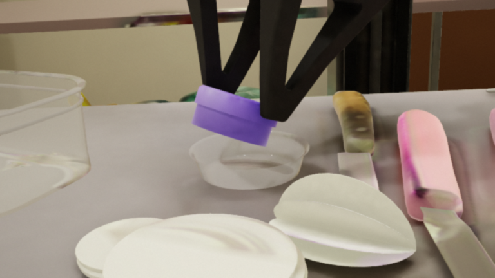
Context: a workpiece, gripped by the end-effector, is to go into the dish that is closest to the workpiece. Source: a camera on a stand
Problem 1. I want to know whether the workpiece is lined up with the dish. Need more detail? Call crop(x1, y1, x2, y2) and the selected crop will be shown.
crop(90, 18, 350, 278)
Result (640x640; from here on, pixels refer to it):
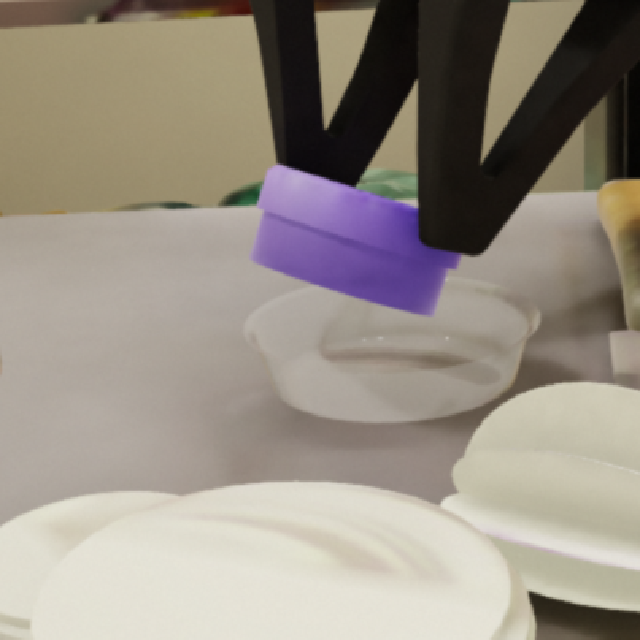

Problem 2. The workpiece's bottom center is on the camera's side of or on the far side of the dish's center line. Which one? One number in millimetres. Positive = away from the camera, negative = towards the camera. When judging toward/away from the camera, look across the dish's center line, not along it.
-11.0

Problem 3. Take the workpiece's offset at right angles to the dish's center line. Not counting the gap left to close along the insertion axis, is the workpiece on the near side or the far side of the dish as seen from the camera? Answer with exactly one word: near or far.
near

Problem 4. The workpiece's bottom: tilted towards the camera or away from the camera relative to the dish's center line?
Towards

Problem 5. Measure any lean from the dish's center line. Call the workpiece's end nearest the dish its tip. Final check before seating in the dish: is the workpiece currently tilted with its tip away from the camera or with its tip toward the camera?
It is tilted with its tip 15° toward the camera.

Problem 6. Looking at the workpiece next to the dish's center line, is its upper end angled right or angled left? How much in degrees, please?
Right, 20°

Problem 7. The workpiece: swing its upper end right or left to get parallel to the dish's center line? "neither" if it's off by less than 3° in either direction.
Left

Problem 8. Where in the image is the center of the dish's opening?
[391, 320]

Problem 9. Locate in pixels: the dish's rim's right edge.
[531, 313]

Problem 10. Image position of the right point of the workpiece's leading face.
[434, 315]

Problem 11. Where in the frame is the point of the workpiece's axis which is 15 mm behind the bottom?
[364, 212]

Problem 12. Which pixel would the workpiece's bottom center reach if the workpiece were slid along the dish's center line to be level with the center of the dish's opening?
[344, 341]
